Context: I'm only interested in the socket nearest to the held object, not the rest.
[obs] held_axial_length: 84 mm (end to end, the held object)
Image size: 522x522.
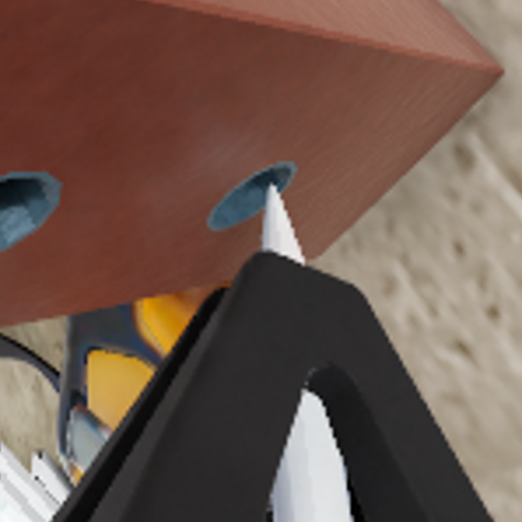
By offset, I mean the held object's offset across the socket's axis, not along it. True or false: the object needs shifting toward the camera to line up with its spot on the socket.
False
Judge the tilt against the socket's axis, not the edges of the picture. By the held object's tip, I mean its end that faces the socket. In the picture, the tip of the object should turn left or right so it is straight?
left
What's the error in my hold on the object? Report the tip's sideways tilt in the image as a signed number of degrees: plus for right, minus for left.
23°
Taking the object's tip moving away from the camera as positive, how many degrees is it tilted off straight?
24°
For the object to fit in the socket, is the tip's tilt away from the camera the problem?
Yes
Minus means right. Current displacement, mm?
-2.8 mm
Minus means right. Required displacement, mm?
2.8 mm
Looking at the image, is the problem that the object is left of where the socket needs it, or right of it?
It's right of it.
